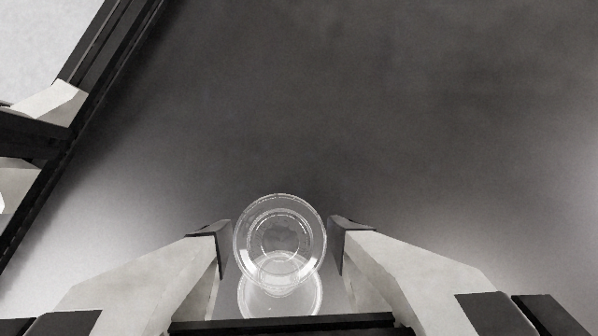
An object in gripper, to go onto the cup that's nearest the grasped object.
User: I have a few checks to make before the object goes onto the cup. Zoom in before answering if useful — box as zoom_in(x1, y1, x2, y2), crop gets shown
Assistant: zoom_in(110, 56, 390, 336)
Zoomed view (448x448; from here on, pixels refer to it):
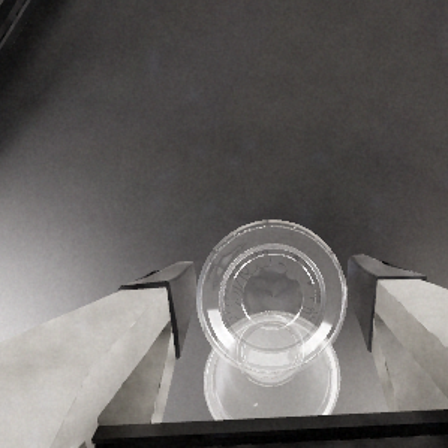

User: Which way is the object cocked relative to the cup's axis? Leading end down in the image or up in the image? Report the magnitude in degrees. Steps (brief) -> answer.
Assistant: Leading end at [272, 296]
10 mm back along its center line: [272, 297]
If it were straight, that would be at [273, 302]
The difference has a component of 4.9 px up in the image
At about 3.41 px/mm, that's 4.9 / 3.41 = 1.4 mm
Its back end leans asin(1.4 / 10) = 8° that way, so its leading end points down in the image
Final answer: down, 8°

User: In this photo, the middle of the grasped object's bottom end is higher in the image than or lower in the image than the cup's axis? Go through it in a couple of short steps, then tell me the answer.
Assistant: Leading end at [272, 296], cup at [272, 381]
Gap along the axis ≈ 4.5 mm
Pushed straight on, it lands at [272, 293]
Its miss has a component of 87.5 px up in the image
Scale that way ≈ 3.14 px/mm
Offset = 87.5 / 3.14 = 27.9 mm
Final answer: higher
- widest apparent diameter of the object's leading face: 157 px
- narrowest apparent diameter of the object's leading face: 150 px
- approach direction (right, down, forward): [-0.08, 0.04, 1.00]
